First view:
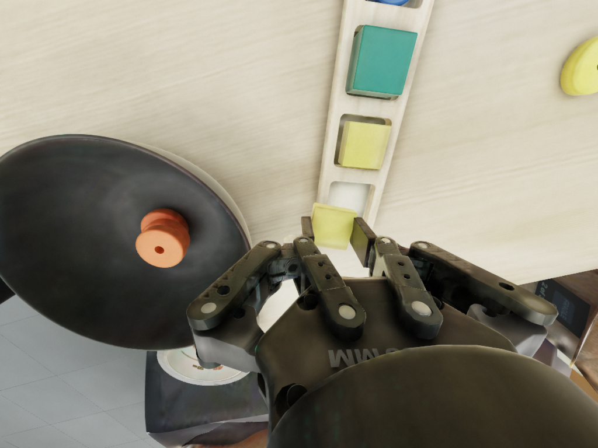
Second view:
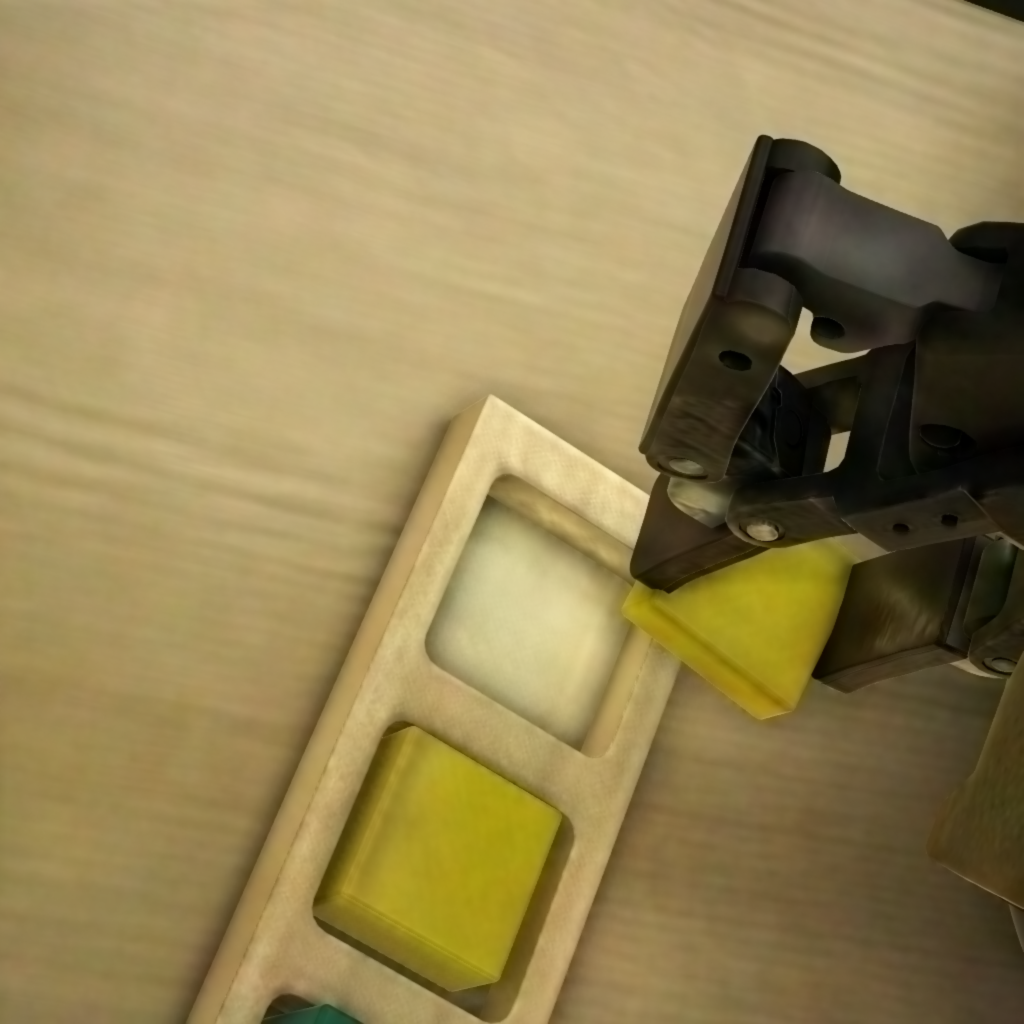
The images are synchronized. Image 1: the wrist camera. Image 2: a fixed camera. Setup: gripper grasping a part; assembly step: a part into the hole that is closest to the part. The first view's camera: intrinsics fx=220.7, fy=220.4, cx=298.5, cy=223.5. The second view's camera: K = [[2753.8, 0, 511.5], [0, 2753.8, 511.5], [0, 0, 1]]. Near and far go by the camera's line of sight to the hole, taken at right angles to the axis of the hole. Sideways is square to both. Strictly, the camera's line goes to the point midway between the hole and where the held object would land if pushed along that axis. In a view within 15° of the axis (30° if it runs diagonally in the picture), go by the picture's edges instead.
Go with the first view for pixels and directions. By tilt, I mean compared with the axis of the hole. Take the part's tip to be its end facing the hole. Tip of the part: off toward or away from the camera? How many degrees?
Away, 2°
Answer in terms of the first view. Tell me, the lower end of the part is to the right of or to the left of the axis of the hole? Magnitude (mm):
left, 22 mm
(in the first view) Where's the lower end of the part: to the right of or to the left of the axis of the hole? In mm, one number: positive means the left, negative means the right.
22
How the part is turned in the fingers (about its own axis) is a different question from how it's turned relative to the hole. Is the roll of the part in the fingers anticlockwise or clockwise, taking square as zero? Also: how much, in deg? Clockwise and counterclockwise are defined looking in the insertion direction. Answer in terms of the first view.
clockwise, 10°
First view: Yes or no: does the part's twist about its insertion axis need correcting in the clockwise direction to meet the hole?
No
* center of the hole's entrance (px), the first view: (349,204)
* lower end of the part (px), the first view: (329,224)
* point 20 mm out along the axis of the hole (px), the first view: (355,213)
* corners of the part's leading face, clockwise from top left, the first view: (313,201), (354,209), (343,244), (305,238)
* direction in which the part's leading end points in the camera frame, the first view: [-0.03, -0.40, 0.92]
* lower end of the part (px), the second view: (726,593)
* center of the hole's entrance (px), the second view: (551,614)
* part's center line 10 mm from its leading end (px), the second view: (759,582)
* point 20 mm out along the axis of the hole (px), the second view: (610,588)
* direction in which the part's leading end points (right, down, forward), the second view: [-0.49, 0.22, 0.85]
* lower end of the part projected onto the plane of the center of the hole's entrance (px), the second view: (660,620)
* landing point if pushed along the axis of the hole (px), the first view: (325,213)
